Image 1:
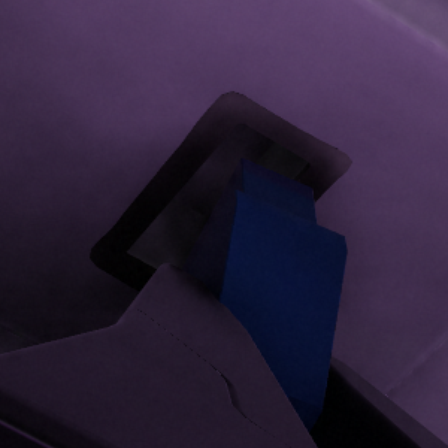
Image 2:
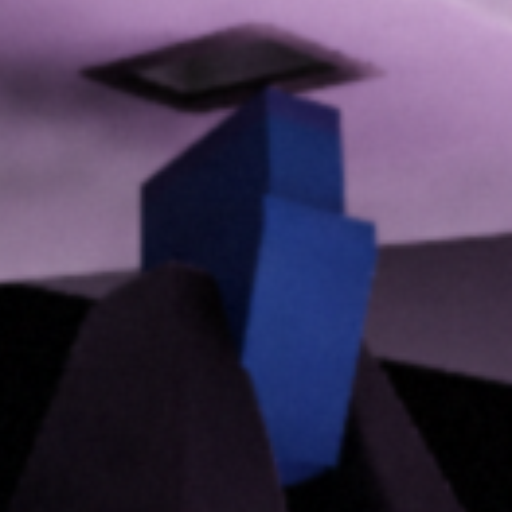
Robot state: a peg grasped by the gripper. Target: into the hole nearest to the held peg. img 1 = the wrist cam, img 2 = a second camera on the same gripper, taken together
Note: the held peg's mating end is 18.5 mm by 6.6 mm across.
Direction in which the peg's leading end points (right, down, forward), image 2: [-0.02, -0.90, 0.44]
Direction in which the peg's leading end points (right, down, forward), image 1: [-0.09, -0.44, 0.89]
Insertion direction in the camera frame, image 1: [0.06, -0.62, 0.78]
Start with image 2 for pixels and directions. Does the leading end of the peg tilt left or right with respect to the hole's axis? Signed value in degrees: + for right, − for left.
-8.9
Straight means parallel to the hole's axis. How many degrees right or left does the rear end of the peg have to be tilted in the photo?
8.9° left.
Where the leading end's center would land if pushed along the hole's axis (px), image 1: [236, 219]
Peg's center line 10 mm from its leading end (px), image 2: [239, 267]
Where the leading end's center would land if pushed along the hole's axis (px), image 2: [246, 80]
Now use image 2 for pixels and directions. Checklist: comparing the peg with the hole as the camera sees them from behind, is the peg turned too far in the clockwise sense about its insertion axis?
No
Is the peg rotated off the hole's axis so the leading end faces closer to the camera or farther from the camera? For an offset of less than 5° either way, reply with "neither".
Farther
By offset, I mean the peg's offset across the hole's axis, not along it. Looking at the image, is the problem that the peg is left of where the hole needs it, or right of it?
It's right of it.
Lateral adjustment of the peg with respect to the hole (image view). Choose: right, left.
Left
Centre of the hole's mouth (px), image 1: [214, 212]
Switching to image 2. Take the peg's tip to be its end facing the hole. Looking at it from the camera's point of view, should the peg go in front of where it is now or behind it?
front
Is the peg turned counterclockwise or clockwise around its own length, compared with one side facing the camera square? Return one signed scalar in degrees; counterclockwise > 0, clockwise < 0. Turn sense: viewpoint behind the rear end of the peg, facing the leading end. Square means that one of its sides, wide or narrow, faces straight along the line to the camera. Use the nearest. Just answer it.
-33.0
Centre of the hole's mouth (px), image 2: [223, 73]
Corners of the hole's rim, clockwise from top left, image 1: [239, 119], [314, 164], [191, 296], [119, 257]
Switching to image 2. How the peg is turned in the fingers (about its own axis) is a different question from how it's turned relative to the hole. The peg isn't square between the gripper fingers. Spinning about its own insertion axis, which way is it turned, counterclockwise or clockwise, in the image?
counterclockwise
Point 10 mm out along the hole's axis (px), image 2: [204, 197]
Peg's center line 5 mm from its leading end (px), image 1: [229, 291]
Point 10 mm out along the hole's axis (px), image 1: [198, 290]
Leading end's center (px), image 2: [236, 147]
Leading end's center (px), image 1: [228, 262]
